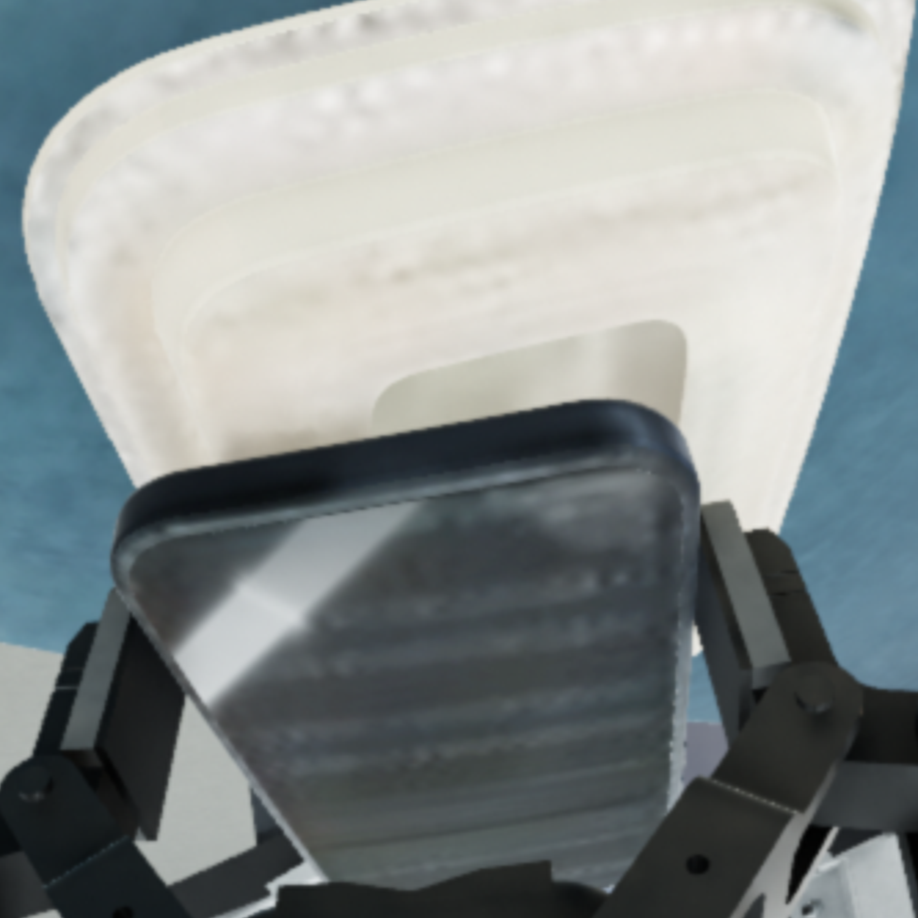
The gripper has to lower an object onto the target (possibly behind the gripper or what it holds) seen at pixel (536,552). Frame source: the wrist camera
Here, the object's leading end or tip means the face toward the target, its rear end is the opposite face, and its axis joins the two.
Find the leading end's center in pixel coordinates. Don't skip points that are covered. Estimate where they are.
(463, 726)

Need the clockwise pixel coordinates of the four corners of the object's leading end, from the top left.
(85, 471), (688, 374), (664, 845), (349, 885)

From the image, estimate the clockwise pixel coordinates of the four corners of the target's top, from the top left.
(170, 321), (846, 175), (713, 659), (358, 745)

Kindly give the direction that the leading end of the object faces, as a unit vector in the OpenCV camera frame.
[-0.02, -0.66, 0.75]

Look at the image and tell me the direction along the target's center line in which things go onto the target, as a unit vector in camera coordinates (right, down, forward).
[-0.16, -0.73, 0.66]

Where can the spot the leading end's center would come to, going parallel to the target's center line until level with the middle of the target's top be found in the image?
(445, 648)

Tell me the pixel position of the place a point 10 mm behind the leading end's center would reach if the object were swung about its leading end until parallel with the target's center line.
(473, 772)

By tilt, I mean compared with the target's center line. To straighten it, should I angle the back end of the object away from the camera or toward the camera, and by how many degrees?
Away from the camera, 8.0 degrees

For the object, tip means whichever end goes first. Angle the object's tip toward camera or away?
toward

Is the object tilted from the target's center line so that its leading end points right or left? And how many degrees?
6.6 degrees right

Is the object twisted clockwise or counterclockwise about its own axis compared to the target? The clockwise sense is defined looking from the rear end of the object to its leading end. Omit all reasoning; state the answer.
counterclockwise

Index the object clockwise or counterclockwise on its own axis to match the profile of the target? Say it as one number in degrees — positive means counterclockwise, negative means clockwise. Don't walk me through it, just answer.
-2.8

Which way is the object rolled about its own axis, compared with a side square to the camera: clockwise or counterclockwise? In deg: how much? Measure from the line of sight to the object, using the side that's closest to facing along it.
5.3 degrees counterclockwise

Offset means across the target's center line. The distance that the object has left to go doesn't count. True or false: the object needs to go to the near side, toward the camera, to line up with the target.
True

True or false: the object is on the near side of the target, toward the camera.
False
